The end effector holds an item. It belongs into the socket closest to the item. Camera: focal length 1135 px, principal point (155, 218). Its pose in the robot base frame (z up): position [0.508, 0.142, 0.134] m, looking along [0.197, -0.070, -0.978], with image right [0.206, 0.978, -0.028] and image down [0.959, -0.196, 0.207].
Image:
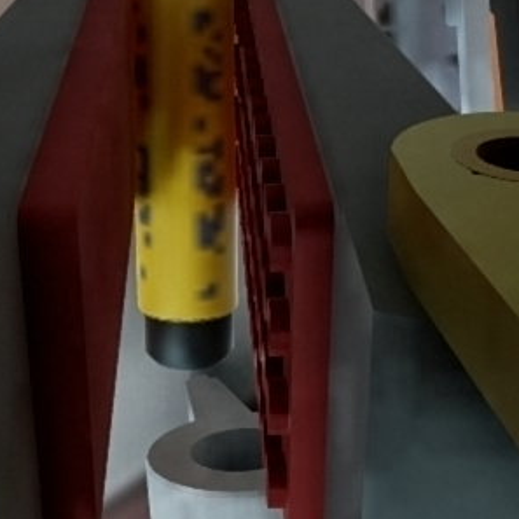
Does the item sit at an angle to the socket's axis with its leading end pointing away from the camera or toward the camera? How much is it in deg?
0°
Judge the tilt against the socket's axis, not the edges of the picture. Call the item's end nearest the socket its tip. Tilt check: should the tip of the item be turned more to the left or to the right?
right
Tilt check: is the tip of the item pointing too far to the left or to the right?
left
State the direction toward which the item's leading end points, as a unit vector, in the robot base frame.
[0.98, -0.18, 0.00]
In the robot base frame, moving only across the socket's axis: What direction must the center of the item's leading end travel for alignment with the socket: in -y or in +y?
+y
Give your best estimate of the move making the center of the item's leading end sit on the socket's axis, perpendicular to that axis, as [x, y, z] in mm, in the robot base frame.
[0.5, 4.6, 0.6]
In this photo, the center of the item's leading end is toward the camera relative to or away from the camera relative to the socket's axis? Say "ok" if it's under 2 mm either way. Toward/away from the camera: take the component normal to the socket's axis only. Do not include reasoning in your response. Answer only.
ok
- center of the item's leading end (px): (189, 358)
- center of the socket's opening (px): (242, 448)
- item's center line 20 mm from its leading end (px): (185, 163)
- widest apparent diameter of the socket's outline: 107 px
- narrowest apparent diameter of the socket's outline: 43 px
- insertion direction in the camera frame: [0.09, 0.97, 0.20]
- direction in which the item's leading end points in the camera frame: [0.03, 0.98, 0.21]
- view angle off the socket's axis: 66°
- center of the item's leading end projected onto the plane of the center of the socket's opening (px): (197, 449)
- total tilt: 4°
